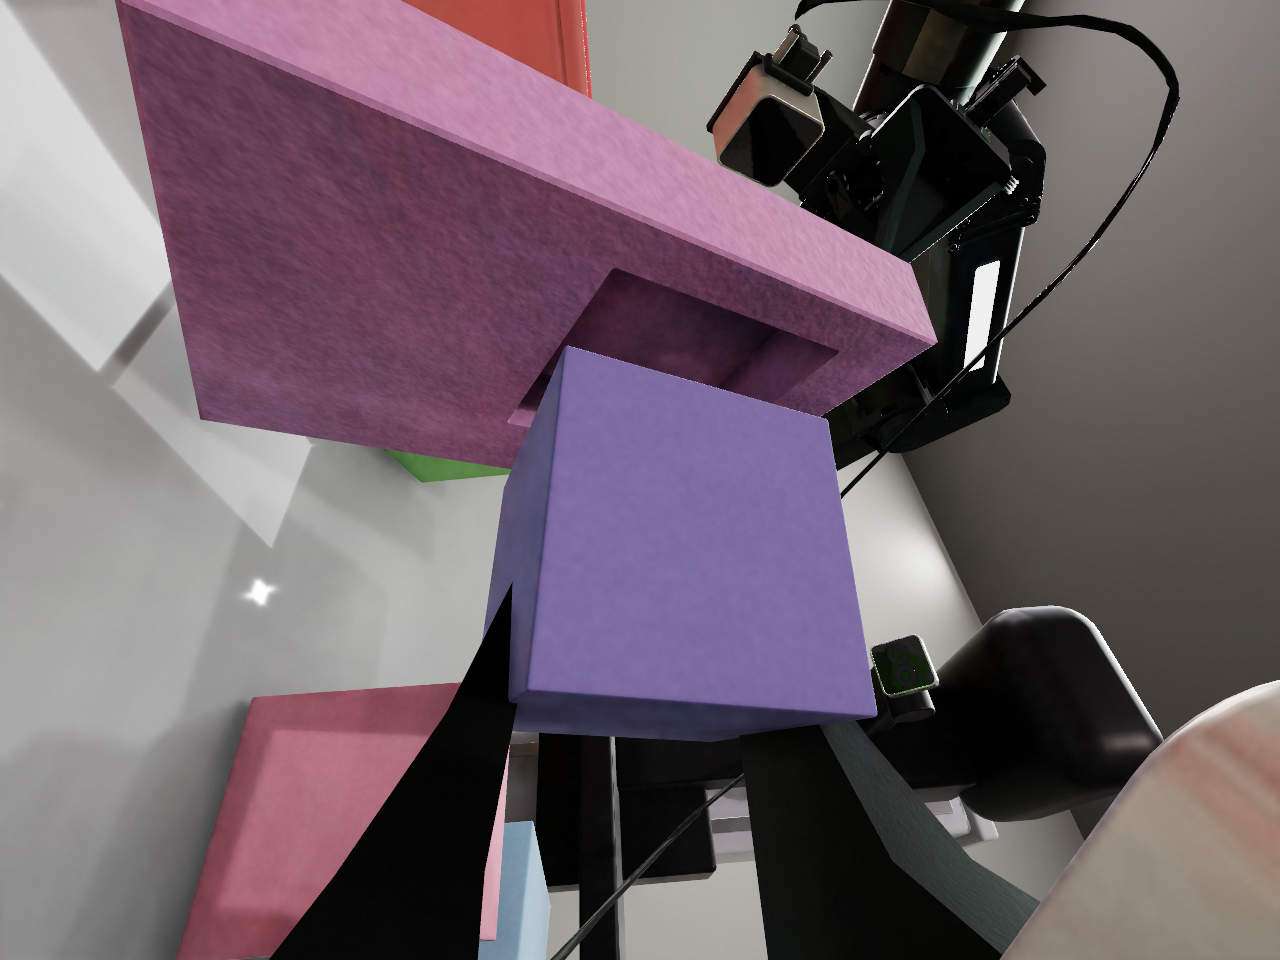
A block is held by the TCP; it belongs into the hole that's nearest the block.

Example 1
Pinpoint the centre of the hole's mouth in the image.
[665, 389]
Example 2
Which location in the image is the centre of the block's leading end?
[652, 456]
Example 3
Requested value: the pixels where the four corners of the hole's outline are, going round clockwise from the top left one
[613, 267], [845, 352], [695, 460], [506, 422]
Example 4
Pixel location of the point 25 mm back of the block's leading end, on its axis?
[651, 553]
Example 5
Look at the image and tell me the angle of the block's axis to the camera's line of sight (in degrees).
58.7
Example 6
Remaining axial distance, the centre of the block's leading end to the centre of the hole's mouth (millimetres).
21 mm
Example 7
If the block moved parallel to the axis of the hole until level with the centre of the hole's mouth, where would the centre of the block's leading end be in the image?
[645, 381]
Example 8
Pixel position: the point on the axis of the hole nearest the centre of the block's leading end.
[673, 462]
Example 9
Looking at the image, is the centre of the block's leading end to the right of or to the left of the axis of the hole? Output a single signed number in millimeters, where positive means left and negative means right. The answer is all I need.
5
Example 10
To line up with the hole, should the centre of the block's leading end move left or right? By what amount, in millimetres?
5 mm right
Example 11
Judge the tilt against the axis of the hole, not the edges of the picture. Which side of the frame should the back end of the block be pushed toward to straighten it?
Right
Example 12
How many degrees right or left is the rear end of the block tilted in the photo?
4.6° left.
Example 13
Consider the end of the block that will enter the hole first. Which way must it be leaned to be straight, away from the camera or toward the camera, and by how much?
Toward the camera, 5.3°
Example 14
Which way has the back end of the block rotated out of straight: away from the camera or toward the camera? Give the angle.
Toward the camera, 5.3°
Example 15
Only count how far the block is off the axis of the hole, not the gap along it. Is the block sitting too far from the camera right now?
No
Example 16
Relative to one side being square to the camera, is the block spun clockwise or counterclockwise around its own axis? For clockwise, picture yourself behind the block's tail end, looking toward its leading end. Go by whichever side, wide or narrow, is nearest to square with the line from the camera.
clockwise
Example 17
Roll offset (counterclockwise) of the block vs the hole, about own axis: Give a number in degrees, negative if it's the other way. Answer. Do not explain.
7.6
